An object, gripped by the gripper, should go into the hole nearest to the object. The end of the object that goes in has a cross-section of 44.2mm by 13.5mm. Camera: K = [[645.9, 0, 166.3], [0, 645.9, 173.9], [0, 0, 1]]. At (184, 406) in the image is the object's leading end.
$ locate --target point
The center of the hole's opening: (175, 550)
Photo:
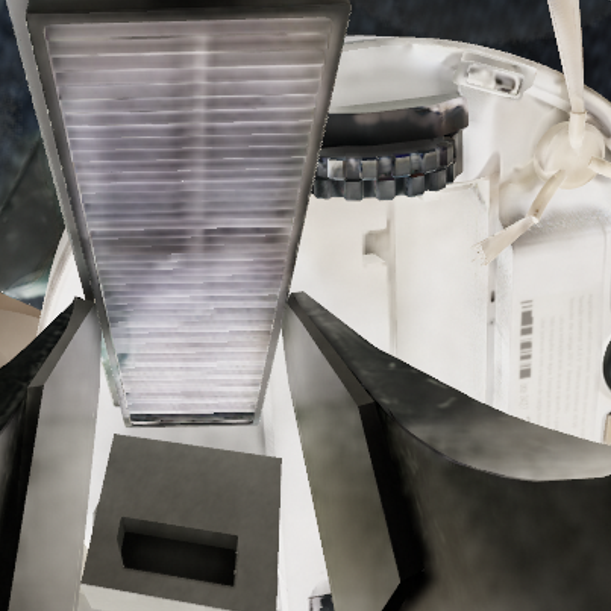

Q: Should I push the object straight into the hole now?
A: Not yet. Swing the object's tail end 5 degrees to the far side, pivoting on its leading end. Twist it 9 degrees clockwise, as seen from its tail end. Shift the object 6.1 mm left and 10.7 mm to the near side. Then slide it straight in.
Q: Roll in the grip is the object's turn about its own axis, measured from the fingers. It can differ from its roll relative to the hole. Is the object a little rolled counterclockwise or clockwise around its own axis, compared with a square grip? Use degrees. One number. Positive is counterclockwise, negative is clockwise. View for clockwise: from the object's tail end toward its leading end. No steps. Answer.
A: -1
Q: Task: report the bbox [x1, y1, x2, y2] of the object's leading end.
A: [113, 383, 258, 429]
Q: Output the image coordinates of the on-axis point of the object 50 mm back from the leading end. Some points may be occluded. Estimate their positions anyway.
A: (182, 330)
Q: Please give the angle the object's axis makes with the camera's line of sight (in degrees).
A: 21 degrees
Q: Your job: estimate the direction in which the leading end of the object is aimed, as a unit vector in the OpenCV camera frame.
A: [0.03, 0.65, 0.76]
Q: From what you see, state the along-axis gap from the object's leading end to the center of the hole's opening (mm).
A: 103.1 mm
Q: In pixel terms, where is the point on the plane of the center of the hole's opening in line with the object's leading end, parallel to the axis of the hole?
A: (188, 520)
